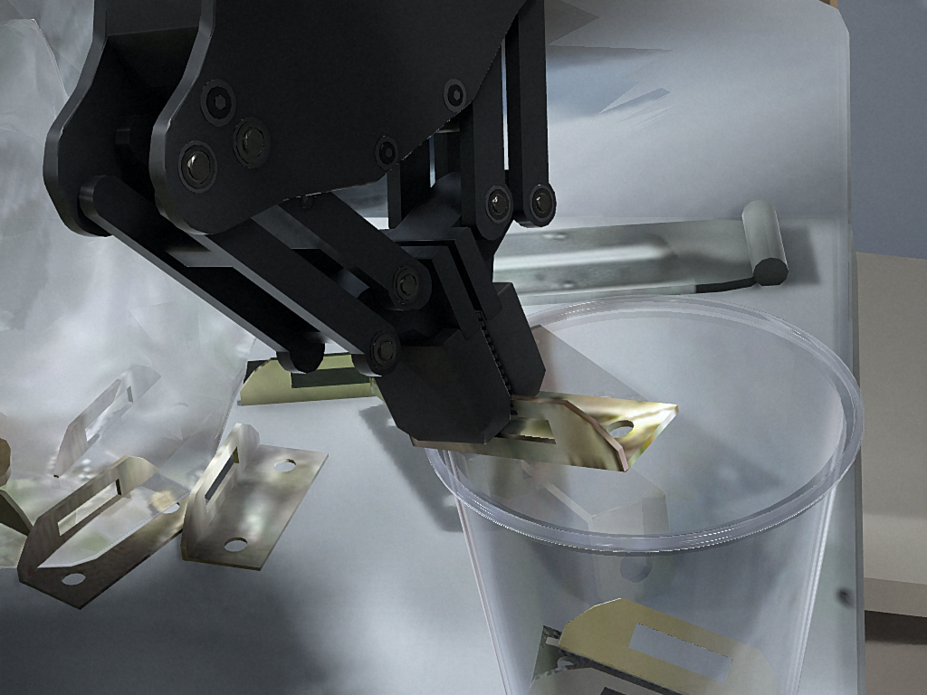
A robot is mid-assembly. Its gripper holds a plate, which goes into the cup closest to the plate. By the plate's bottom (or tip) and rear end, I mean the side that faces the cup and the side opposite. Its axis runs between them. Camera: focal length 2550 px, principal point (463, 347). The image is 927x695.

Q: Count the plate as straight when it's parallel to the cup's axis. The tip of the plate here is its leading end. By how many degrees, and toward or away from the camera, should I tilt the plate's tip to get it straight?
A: 3.4 degrees, away from the camera.
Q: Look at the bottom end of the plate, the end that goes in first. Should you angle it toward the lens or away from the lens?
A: away
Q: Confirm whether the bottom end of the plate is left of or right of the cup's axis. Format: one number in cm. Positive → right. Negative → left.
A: -1.5
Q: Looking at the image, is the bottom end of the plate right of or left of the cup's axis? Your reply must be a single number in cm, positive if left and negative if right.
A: 1.5
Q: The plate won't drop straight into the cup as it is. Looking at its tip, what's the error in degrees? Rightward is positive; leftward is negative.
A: +12.8°
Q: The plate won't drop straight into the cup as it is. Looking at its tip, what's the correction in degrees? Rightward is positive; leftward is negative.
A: -12.8°
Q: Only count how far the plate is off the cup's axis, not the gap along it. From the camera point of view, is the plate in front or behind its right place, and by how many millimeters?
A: In front, 15 mm
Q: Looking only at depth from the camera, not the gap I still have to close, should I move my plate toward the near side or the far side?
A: Toward the far side.
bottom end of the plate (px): (544, 429)
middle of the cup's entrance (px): (642, 408)
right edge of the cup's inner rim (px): (848, 399)
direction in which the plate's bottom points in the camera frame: [0.28, 0.84, 0.47]
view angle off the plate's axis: 59.8 deg
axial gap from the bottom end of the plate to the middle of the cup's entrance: 0.7 cm
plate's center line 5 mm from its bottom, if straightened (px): (542, 403)
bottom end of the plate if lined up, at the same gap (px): (641, 373)
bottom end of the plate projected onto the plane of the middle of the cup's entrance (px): (546, 466)
